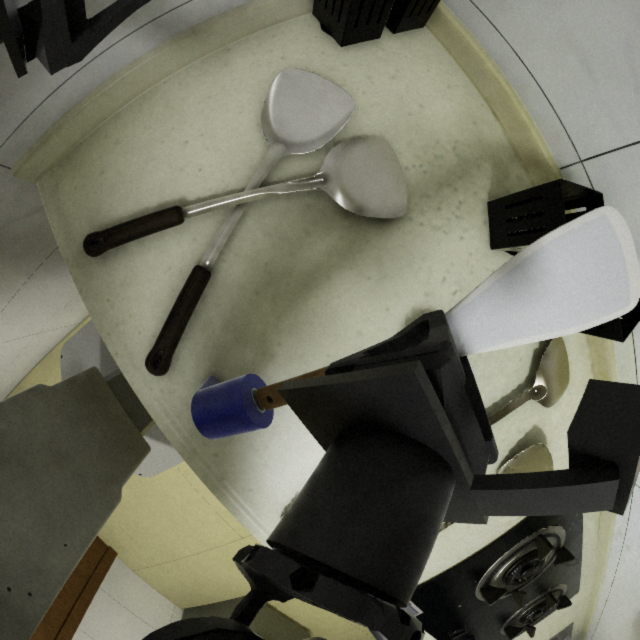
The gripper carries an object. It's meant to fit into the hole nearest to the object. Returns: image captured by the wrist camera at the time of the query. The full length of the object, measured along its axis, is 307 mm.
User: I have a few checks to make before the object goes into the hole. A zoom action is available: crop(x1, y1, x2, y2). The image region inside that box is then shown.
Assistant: crop(180, 350, 280, 450)
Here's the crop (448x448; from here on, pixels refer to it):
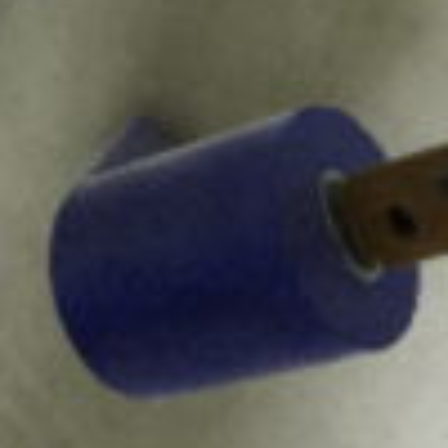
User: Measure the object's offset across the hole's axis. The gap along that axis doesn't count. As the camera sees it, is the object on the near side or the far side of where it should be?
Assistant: the near side
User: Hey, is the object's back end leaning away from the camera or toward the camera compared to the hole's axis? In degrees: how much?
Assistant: toward, 13°
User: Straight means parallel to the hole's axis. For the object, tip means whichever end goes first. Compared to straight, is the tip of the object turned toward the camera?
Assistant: No
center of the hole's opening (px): [352, 226]
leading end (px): [359, 225]
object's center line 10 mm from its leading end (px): [396, 214]
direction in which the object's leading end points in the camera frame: [-0.81, 0.36, 0.47]
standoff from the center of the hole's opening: 7.3 mm
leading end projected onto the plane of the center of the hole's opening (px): [329, 234]
